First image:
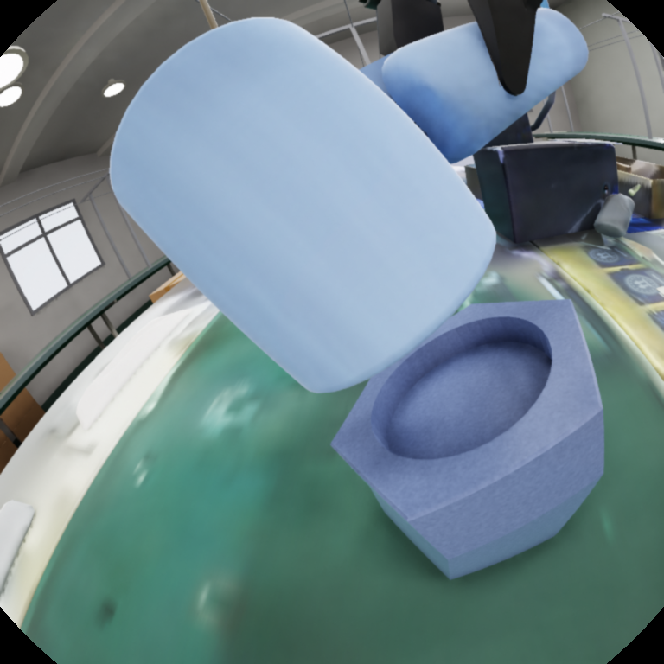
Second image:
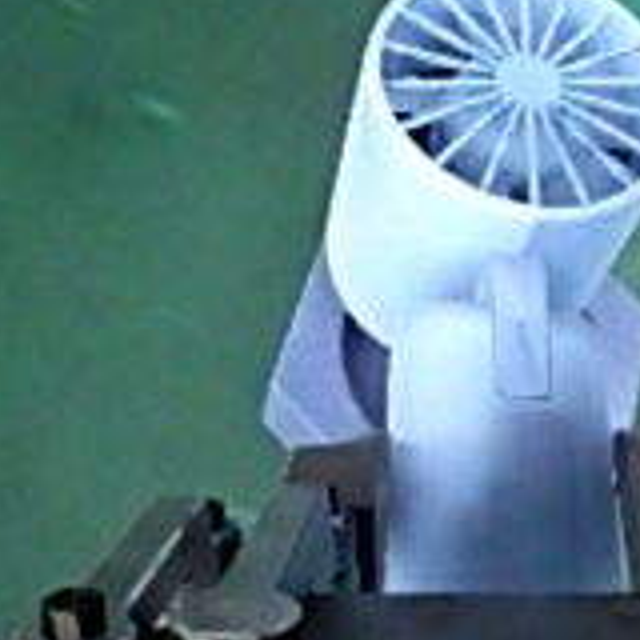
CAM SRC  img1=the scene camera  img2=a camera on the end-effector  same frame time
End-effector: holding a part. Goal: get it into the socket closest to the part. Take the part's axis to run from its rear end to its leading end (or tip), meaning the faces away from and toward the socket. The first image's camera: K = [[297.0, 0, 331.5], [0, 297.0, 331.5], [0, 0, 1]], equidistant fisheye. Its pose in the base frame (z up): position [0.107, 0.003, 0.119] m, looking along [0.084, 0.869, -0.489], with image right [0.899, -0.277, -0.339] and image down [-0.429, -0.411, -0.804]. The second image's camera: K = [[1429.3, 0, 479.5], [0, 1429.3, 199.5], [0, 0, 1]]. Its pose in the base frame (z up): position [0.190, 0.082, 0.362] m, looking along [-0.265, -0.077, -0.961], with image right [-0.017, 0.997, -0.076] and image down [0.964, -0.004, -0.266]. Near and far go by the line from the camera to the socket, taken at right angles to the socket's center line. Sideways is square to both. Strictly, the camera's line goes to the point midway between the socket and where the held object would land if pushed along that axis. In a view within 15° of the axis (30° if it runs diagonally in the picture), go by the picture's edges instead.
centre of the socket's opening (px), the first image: (455,376)
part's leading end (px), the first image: (393,300)
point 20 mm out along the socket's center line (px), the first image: (423,319)
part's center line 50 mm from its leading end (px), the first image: (232,135)
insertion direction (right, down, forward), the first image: [0.57, 0.79, 0.24]
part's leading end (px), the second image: (458,257)
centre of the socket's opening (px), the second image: (472,348)
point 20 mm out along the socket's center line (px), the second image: (492,314)
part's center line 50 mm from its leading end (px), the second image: (521,100)
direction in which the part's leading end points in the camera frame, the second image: [-0.23, 0.56, 0.80]
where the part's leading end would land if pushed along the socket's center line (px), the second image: (429,316)
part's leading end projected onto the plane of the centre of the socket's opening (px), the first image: (454,403)
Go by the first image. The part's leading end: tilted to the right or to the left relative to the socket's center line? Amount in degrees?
right, 8 deg
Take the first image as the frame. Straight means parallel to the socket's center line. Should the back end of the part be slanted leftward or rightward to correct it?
It should be slanted rightward.
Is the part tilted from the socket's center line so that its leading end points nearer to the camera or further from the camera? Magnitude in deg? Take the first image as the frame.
further, 1 deg
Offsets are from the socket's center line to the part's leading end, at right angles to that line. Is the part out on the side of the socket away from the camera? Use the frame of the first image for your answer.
No
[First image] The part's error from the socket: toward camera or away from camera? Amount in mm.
Toward camera, 11 mm.
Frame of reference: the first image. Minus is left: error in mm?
-4 mm
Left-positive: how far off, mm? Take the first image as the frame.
4 mm
